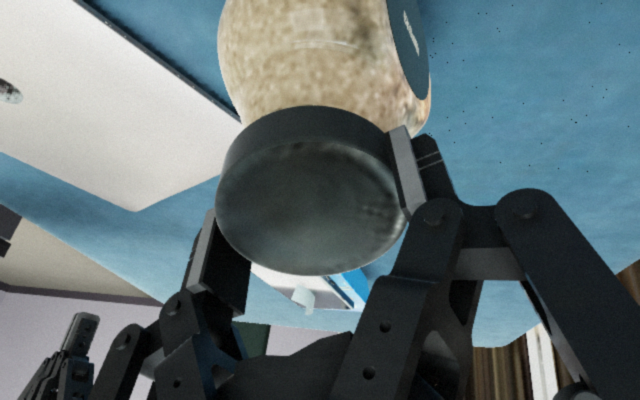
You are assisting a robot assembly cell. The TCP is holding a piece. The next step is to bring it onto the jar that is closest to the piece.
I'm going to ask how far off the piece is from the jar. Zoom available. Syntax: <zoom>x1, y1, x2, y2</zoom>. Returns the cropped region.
<zoom>160, 30, 430, 300</zoom>
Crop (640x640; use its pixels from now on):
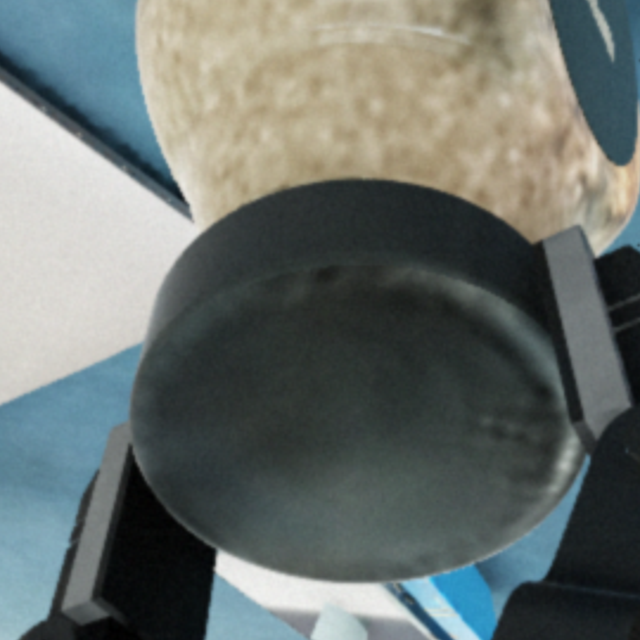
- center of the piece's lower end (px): (361, 363)
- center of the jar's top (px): (373, 292)
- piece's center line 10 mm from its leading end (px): (361, 407)
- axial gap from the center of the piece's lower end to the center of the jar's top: 13 mm
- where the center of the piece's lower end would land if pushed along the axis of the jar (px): (372, 293)

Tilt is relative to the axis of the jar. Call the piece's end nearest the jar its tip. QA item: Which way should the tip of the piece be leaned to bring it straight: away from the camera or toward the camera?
The tip should be leaned 18° toward the camera.

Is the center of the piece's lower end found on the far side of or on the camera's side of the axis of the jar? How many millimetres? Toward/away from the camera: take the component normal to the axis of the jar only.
0 mm

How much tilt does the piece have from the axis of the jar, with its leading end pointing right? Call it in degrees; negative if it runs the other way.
-6
